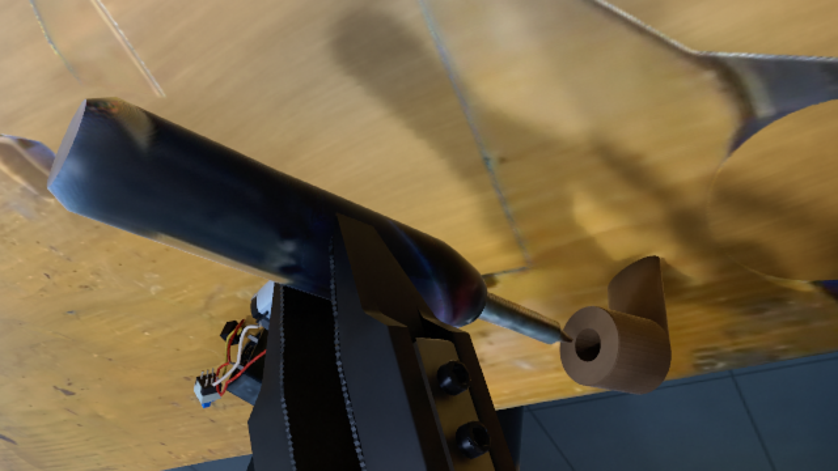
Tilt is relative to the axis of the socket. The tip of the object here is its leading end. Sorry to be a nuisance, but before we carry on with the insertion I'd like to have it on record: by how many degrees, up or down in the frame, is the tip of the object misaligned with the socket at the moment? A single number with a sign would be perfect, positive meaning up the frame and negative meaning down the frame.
-6°
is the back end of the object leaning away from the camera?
no
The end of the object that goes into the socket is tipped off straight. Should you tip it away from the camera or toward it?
toward
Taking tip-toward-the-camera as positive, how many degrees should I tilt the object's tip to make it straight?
5 degrees
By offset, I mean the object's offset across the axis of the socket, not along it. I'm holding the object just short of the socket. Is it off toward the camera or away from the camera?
It's off away from the camera.
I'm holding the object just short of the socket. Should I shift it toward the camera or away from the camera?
I should shift it toward the camera.
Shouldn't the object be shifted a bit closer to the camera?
Yes
